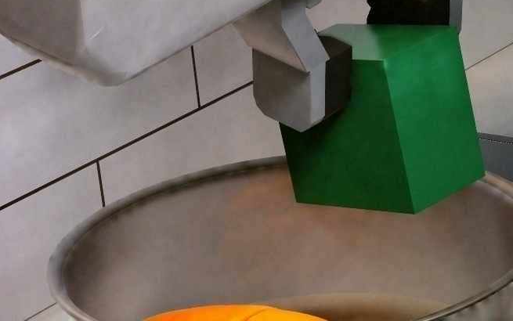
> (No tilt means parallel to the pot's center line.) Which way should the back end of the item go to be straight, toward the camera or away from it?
Toward the camera, by 4°.
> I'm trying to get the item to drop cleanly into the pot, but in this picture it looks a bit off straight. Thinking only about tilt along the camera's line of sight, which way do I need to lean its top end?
Toward the camera
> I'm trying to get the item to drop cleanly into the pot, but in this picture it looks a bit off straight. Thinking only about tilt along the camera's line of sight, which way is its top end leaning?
Away from the camera
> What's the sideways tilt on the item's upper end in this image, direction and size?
Left, 6°
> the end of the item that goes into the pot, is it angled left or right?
right
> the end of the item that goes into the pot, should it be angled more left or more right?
left
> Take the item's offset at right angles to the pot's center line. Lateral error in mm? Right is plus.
24.3 mm
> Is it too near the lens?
Yes
